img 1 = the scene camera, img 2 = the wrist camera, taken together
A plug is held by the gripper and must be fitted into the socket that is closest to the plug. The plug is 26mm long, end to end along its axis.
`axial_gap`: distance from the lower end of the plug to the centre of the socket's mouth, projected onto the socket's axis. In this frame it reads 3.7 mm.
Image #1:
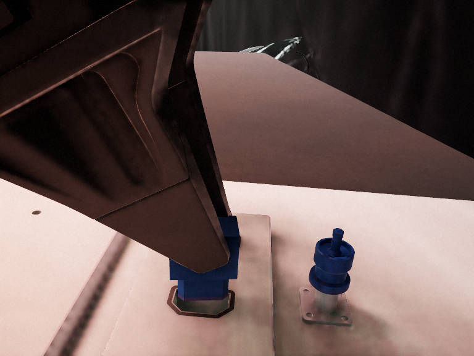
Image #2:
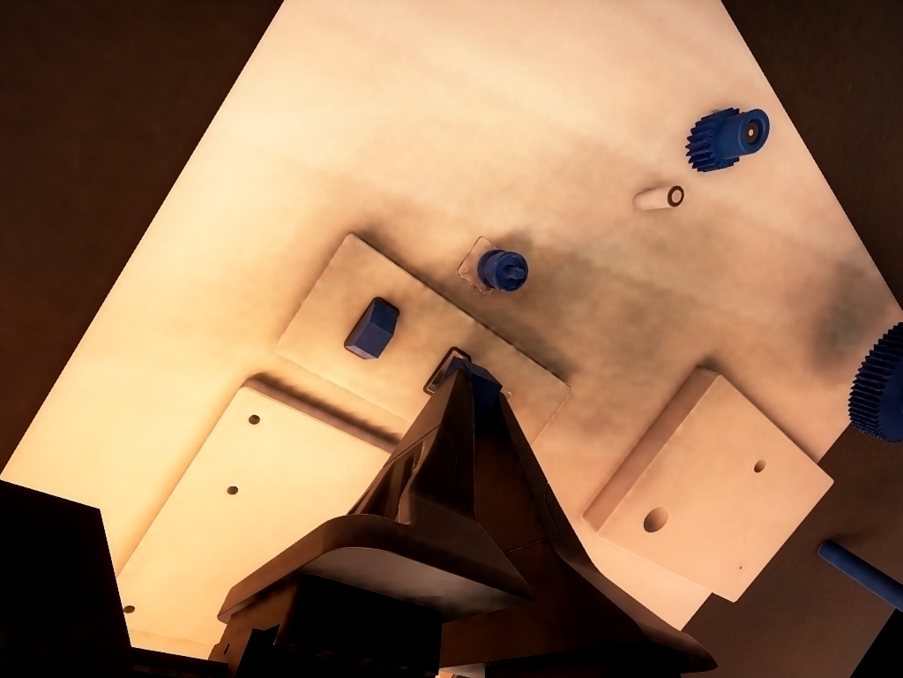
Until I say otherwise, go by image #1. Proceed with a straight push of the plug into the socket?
Yes. It's lined up and straight, so guide it straight in.
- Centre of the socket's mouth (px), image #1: (201, 301)
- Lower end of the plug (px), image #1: (202, 292)
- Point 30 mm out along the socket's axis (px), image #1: (203, 226)
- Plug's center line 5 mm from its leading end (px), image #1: (203, 280)
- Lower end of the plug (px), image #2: (452, 377)
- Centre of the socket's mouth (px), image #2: (450, 375)
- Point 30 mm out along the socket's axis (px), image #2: (473, 409)
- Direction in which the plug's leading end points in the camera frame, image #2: [-0.25, -0.27, 0.93]
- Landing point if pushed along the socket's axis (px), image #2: (450, 374)
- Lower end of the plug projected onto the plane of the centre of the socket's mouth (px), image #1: (202, 300)
